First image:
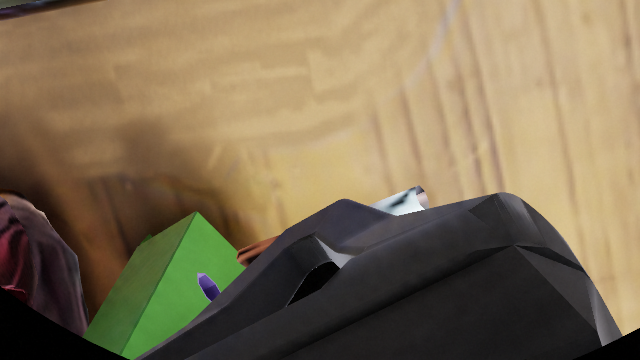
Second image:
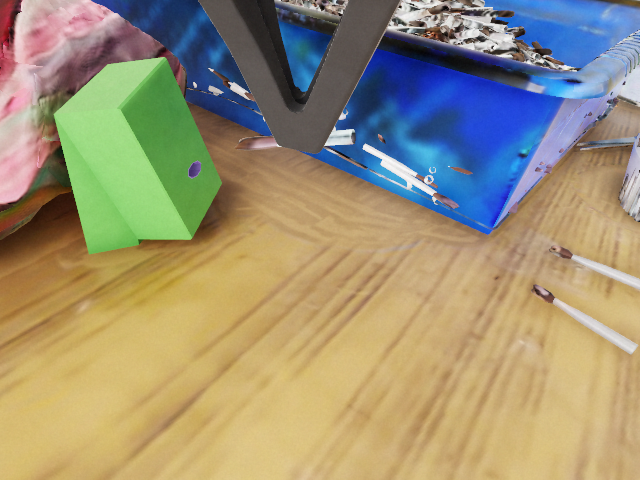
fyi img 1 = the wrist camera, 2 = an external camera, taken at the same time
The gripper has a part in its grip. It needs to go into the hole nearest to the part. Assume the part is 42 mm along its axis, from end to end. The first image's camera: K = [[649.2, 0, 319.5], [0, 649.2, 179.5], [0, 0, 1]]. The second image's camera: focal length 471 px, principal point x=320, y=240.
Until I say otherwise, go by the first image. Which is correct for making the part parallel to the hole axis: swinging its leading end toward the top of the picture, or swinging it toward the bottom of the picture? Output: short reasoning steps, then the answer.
Leading end at x=242, y=268
30 mm back along its center line: x=365, y=220
If it were straight, that would be at x=360, y=207
The difference has a component of 14.2 px toward the bottom of the picture
At about 5.54 px/mm, that's 14.2 / 5.54 = 2.6 mm
Its back end leans asin(2.6 / 30) = 5° that way, so its leading end points toward the top of the picture
So: Down

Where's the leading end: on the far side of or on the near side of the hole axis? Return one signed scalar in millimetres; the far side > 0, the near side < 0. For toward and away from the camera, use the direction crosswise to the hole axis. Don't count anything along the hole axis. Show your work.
The first image: leading end at x=242, y=268, hole at x=211, y=290
The second image: leading end at x=236, y=144, hole at x=194, y=169
Let g be the gap along the axis, d the offset away from the first image's camera, and s the offset downward in the first image
s ≈ -1.1 mm
In the first image it looks 7.5 mm out along the axis: 0.75 g + 0.66 d = 7.5
In the second image it looks -7.9 mm across the axis (down is positive): 0.99 d + 0.13 s = -7.9
Solving: g = 16.9 mm, d = -7.8 mm
So: -7.8
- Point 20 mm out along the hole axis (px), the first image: x=276, y=257
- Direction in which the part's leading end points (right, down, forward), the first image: [-0.80, 0.35, 0.49]
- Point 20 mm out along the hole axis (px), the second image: x=246, y=167
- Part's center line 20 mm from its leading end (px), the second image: x=289, y=140
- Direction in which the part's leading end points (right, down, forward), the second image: [-0.93, -0.02, 0.37]
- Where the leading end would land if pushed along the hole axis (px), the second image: x=193, y=146
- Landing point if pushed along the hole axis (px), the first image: x=187, y=297
